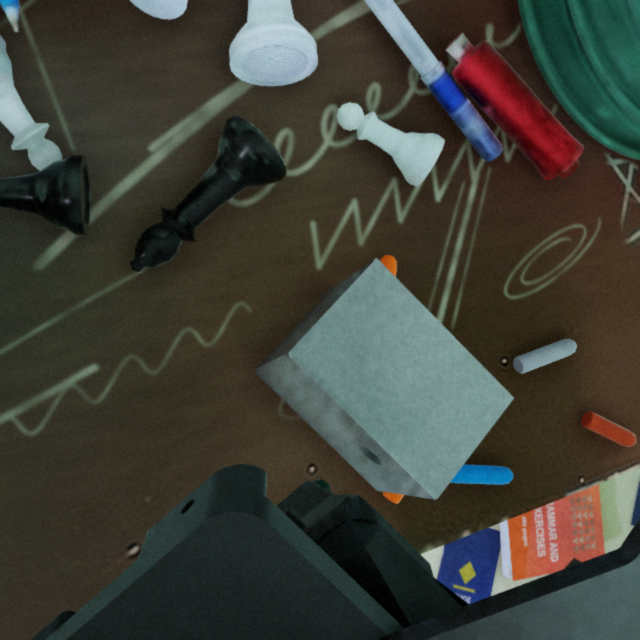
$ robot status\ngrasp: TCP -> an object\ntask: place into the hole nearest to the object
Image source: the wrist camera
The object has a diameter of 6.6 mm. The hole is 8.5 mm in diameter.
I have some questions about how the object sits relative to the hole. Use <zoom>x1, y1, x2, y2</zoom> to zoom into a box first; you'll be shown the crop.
<zoom>290, 400, 410, 520</zoom>
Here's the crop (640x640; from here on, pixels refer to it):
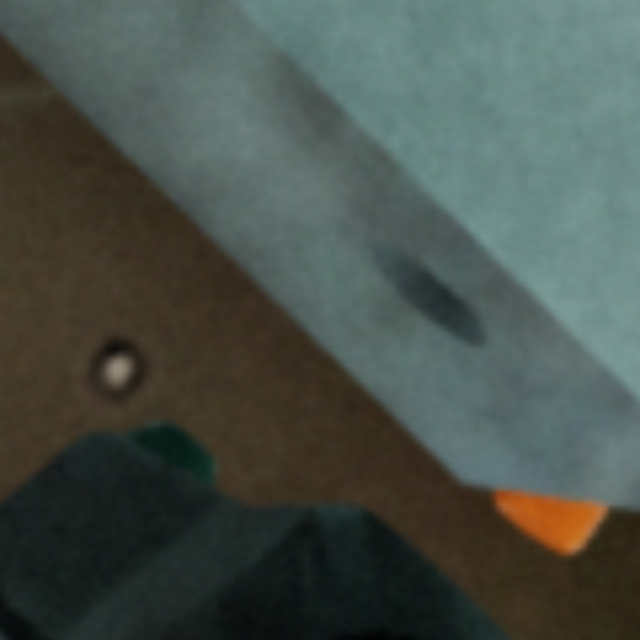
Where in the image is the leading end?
[188, 442]
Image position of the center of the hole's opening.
[428, 294]
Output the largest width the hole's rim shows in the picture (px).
156
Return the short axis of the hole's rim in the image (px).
37
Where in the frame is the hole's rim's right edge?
[488, 345]
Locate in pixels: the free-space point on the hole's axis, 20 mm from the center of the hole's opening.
[197, 575]
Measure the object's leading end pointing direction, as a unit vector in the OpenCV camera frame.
[0.61, -0.69, 0.38]
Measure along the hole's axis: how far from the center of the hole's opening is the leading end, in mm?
15.7 mm
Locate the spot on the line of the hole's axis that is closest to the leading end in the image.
[248, 513]
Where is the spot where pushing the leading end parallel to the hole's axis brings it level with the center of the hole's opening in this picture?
[372, 222]
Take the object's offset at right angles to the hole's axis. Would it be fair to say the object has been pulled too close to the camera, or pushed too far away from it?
pulled
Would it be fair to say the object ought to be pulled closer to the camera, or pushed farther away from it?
pushed
